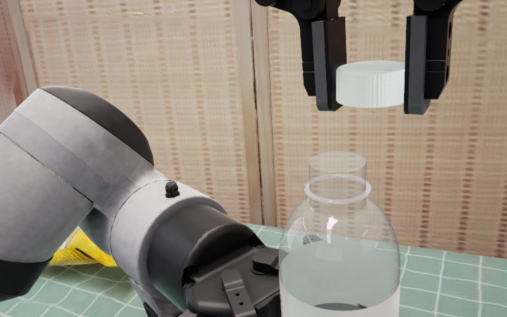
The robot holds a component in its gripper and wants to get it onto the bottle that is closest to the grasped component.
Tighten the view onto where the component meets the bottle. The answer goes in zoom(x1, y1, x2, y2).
zoom(267, 0, 507, 240)
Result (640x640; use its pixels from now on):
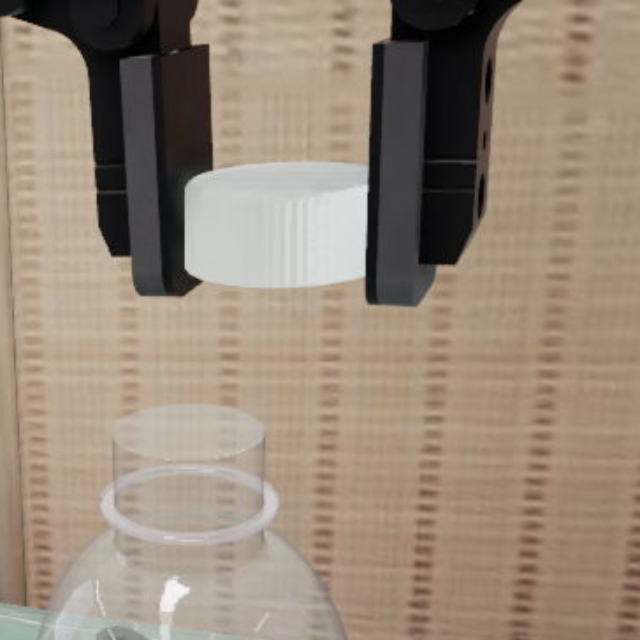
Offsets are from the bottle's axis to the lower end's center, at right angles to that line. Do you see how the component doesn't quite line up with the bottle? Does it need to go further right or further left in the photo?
It needs to go further left.
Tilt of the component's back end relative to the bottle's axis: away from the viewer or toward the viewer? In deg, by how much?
Away, 1°
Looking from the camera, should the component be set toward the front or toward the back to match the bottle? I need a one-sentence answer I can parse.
It should be set toward the back.
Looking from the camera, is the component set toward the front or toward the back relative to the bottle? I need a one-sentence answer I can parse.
It is set toward the front.
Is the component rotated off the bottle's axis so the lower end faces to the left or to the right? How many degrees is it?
0°
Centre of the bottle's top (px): (187, 429)
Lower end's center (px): (282, 264)
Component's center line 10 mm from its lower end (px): (283, 200)
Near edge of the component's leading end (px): (286, 288)
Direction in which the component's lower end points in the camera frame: [0.08, 0.94, 0.34]
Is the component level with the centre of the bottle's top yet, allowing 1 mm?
No
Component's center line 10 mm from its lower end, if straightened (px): (283, 201)
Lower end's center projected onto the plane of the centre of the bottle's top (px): (280, 441)
